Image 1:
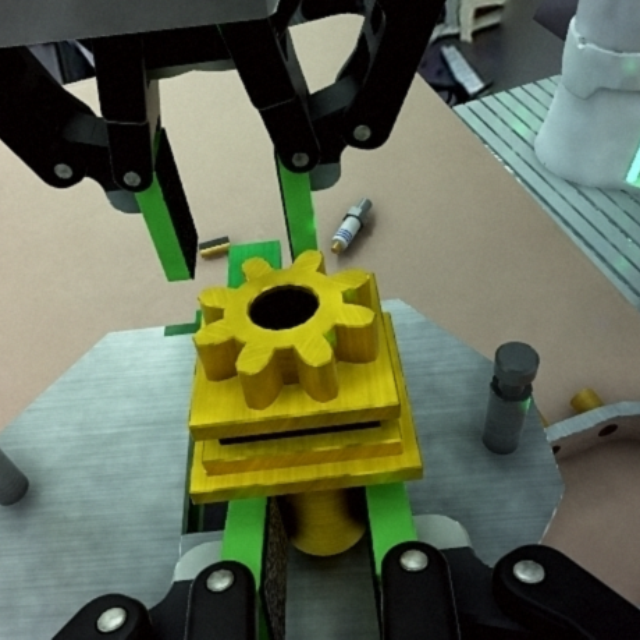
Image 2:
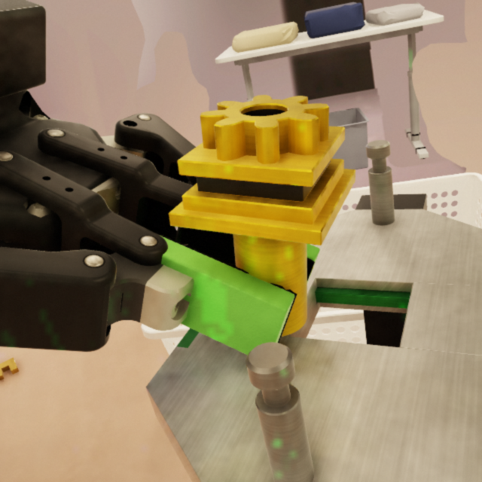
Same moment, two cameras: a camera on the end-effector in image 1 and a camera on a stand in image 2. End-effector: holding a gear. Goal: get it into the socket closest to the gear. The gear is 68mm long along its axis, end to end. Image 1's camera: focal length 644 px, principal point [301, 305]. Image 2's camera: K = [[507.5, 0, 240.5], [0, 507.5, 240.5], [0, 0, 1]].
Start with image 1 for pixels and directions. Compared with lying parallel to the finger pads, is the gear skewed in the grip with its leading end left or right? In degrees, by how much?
0°
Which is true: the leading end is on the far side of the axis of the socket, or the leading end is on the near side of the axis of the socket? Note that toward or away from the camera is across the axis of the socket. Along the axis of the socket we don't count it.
near side
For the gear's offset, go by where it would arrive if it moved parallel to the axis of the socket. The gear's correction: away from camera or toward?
Away from the camera.
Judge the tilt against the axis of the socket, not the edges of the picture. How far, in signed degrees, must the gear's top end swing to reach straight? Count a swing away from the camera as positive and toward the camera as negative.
-7°
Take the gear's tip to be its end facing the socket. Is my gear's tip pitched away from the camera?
No.
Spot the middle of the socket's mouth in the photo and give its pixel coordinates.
[250, 464]
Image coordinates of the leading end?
[325, 514]
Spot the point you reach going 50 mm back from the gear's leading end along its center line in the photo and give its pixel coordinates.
[296, 374]
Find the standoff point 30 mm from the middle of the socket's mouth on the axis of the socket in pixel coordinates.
[229, 405]
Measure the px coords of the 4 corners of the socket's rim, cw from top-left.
[191, 415], [311, 402], [319, 520], [181, 534]
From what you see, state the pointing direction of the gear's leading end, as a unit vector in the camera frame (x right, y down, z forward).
[0.13, 0.76, 0.64]
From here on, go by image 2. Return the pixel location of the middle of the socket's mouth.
[352, 308]
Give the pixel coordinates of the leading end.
[273, 316]
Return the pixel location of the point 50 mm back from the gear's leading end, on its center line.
[267, 173]
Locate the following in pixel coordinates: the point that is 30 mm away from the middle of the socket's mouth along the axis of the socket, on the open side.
[343, 232]
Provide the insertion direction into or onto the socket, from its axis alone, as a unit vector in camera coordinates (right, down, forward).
[0.19, 0.88, 0.43]
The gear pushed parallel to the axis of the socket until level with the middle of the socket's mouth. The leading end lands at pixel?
[278, 338]
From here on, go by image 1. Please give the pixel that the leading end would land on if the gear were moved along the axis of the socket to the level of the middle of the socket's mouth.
[328, 529]
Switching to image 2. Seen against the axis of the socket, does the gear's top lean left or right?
right
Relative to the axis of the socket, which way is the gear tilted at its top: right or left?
right
